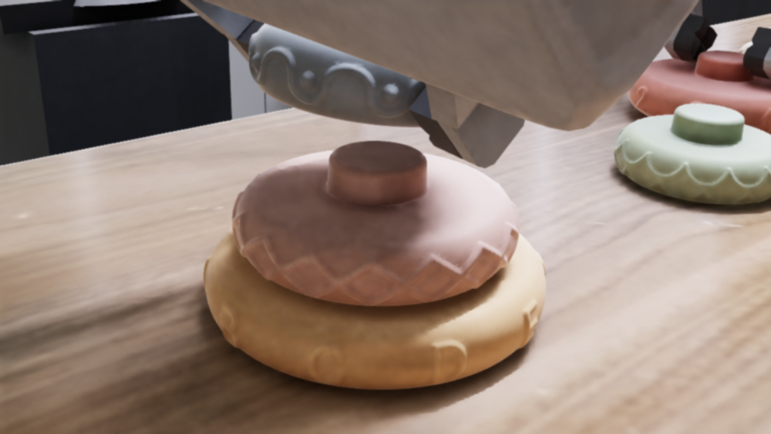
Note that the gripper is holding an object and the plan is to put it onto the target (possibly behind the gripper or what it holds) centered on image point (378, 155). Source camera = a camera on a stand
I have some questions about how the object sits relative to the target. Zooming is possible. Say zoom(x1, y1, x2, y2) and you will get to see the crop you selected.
zoom(190, 0, 520, 330)
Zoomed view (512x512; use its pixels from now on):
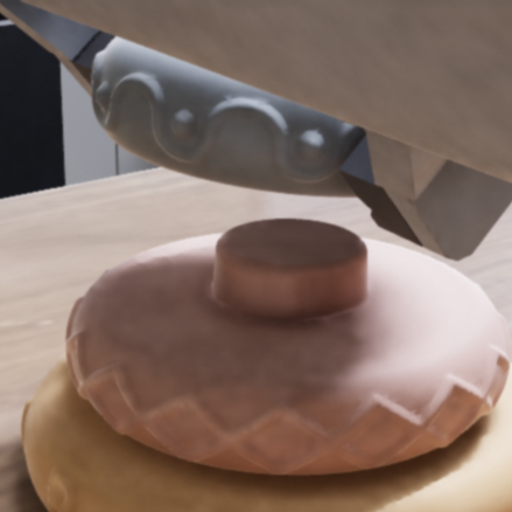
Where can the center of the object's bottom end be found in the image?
[273, 155]
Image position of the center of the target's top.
[291, 240]
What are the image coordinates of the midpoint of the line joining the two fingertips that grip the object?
[296, 150]
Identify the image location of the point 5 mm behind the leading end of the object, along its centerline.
[277, 125]
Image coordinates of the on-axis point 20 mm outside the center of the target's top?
[295, 124]
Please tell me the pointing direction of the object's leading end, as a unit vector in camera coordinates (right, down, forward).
[-0.14, 0.93, 0.34]
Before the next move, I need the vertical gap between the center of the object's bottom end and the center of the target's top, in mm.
14.4 mm
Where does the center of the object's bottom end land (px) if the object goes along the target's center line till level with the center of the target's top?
[271, 237]
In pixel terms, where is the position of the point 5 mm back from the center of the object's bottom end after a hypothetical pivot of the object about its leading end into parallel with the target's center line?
[273, 125]
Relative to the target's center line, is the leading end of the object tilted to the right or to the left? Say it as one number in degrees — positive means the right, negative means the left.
-6
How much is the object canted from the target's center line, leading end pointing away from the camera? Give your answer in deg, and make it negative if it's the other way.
-4
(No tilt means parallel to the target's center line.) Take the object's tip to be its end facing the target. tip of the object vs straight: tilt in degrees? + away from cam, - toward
-4°
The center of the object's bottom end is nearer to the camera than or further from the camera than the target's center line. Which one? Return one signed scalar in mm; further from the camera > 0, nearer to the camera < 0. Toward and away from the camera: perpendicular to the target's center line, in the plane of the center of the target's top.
+1.2
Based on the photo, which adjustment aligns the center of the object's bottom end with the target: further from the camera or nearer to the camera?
Nearer
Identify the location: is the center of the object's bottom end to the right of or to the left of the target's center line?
Left
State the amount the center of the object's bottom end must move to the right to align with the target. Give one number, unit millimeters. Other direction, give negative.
+3.5
